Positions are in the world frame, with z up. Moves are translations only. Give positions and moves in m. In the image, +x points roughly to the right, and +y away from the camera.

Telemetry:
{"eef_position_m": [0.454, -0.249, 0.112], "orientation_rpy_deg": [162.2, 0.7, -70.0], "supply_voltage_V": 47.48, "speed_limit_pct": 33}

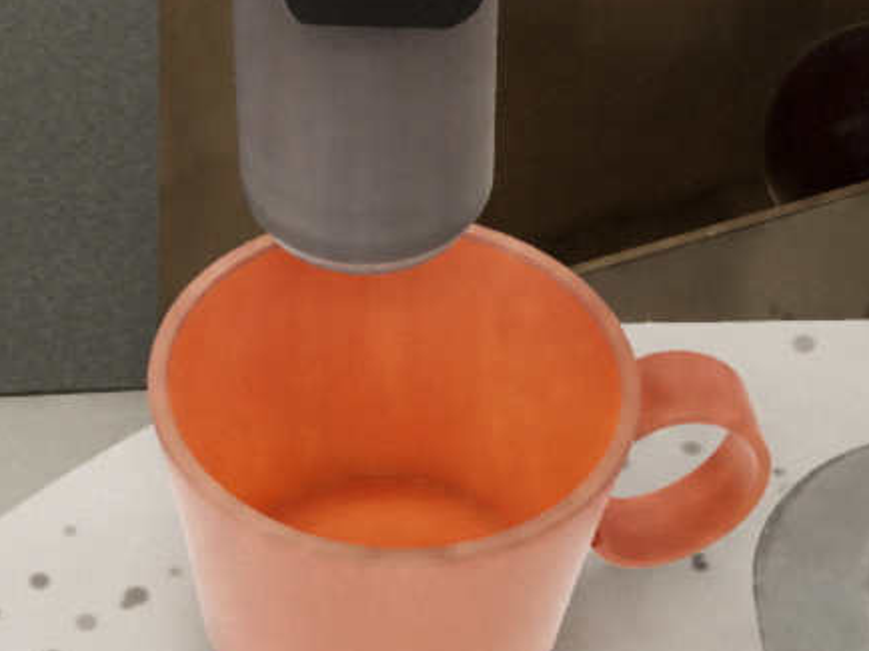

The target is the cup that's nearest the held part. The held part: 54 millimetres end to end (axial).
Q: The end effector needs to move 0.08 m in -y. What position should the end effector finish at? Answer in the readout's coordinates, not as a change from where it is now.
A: [0.454, -0.329, 0.112]
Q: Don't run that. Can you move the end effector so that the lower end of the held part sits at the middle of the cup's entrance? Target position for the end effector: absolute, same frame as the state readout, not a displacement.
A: [0.459, -0.246, 0.081]
